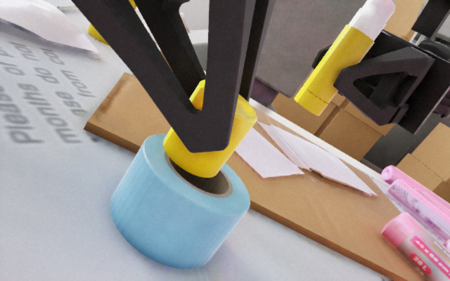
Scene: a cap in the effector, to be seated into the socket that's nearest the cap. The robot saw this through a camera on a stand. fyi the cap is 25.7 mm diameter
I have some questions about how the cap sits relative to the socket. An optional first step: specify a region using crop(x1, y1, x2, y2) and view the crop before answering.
crop(110, 110, 250, 250)
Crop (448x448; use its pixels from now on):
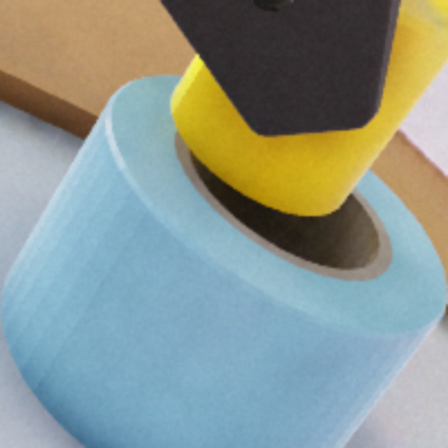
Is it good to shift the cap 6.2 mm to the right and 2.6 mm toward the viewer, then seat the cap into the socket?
Not yet. Swing the cap's upper end 5.2 degrees away from the viewer, pivoting on its lower end. Then make that move, and push it straight in.
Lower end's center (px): (261, 143)
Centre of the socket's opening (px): (286, 192)
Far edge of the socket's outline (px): (308, 156)
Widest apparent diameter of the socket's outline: 221 px
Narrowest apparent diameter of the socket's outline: 93 px
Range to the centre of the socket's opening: 14.0 cm
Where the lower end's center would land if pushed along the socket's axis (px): (251, 158)
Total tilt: 5.4 degrees
